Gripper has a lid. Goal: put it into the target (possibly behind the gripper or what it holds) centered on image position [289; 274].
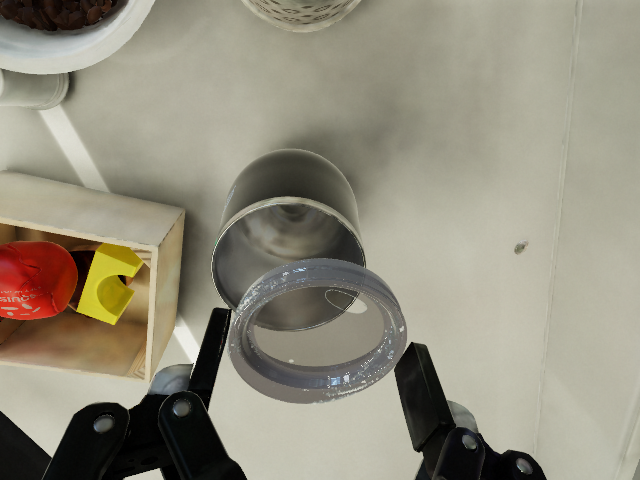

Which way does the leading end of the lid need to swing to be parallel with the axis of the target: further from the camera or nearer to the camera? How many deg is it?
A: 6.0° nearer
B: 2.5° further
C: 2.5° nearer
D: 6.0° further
D
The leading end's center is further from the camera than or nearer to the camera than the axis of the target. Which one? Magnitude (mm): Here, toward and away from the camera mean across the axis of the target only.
9 mm further
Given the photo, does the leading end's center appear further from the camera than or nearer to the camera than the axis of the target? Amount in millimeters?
9 mm further
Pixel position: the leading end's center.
[317, 319]
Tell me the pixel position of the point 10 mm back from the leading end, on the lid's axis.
[318, 336]
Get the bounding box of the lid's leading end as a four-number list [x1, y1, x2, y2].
[238, 256, 397, 367]
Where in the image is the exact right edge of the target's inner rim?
[363, 272]
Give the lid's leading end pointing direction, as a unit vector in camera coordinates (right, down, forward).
[-0.04, -0.57, 0.82]
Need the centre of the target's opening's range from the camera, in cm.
18.1 cm
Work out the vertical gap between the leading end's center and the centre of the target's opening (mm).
24
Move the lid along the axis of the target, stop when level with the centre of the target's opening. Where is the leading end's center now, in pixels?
[315, 287]
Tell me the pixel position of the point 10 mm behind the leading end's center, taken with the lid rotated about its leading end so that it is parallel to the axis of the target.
[318, 335]
